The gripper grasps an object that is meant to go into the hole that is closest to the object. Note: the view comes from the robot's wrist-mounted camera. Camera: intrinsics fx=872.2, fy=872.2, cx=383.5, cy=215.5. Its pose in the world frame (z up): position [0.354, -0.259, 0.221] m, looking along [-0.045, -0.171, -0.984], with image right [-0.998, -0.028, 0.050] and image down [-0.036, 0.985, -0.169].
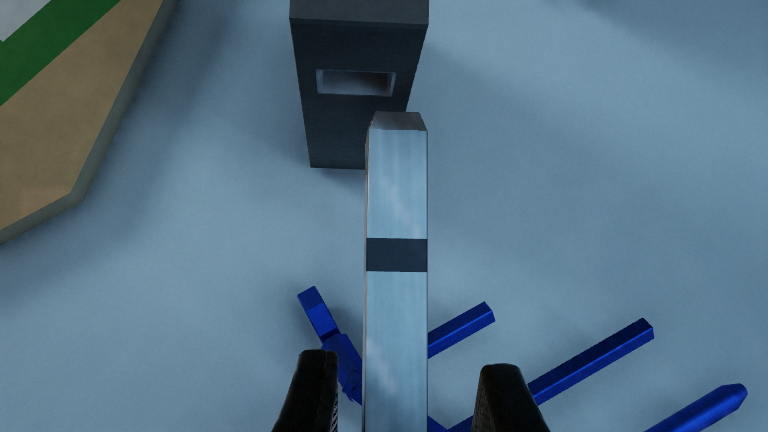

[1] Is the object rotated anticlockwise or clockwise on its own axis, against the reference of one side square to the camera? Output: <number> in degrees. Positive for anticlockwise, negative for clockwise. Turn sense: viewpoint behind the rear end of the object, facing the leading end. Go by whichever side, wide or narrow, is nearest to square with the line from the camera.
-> -4
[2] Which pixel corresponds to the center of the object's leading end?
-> (395, 117)
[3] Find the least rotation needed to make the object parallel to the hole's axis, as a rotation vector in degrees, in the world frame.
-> [-1, 0, -1]
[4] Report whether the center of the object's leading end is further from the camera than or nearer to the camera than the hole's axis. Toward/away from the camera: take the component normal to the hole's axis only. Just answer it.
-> further
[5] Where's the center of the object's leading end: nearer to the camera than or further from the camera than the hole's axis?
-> further
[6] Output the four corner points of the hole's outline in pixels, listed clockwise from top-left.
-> (319, 70), (392, 73), (388, 95), (320, 92)
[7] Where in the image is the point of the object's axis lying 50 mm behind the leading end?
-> (393, 386)
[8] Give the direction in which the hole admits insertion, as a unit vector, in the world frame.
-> [0.00, -1.00, 0.00]
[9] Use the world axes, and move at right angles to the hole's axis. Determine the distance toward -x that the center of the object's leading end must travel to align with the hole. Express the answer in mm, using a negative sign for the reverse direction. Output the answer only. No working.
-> -7.9
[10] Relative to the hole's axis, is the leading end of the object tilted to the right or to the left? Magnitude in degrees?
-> left, 1°
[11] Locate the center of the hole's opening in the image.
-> (355, 83)
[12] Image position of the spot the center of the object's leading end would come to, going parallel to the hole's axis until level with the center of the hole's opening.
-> (396, 98)
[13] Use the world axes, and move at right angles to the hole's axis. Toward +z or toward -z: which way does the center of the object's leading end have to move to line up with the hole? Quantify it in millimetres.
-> +z, 8.0 mm
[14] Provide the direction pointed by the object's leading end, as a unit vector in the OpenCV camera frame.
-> [0.01, -0.98, 0.18]
